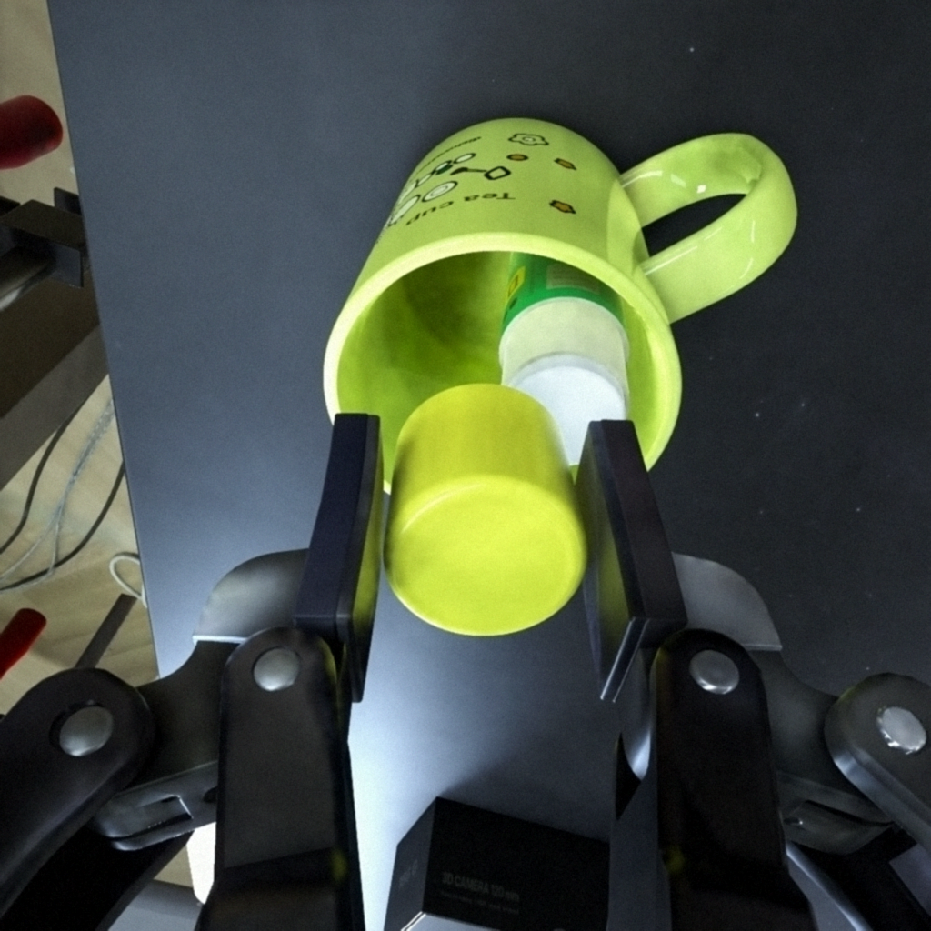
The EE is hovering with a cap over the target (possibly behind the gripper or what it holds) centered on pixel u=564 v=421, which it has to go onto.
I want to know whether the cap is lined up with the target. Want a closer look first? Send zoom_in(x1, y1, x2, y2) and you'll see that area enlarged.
zoom_in(210, 150, 740, 680)
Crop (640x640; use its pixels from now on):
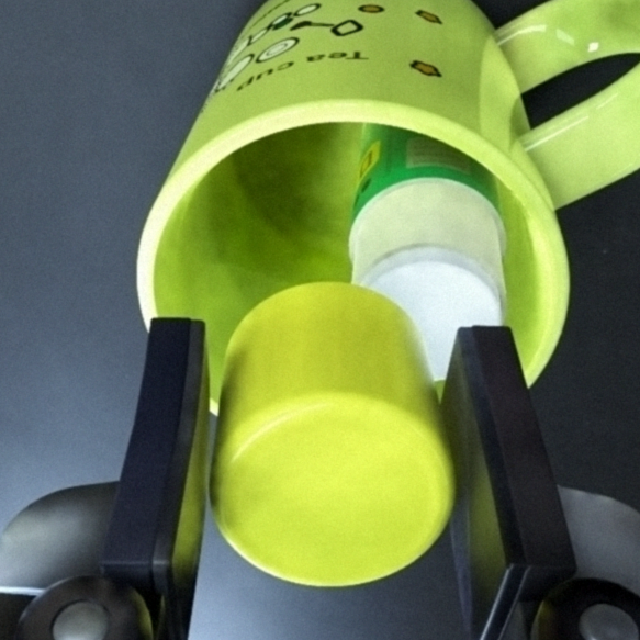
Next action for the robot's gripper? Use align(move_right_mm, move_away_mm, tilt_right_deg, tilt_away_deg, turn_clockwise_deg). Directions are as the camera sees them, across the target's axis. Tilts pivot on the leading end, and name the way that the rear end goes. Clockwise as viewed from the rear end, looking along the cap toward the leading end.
align(15.6, 4.4, -6, 7, 0)
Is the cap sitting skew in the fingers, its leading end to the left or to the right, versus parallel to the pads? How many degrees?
0 deg
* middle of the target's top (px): (427, 327)
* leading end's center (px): (326, 373)
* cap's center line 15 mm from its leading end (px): (329, 432)
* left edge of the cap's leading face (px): (224, 373)
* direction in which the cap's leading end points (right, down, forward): [-0.01, -0.54, 0.84]
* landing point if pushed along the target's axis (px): (335, 301)
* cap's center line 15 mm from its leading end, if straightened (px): (317, 442)
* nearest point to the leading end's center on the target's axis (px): (428, 400)
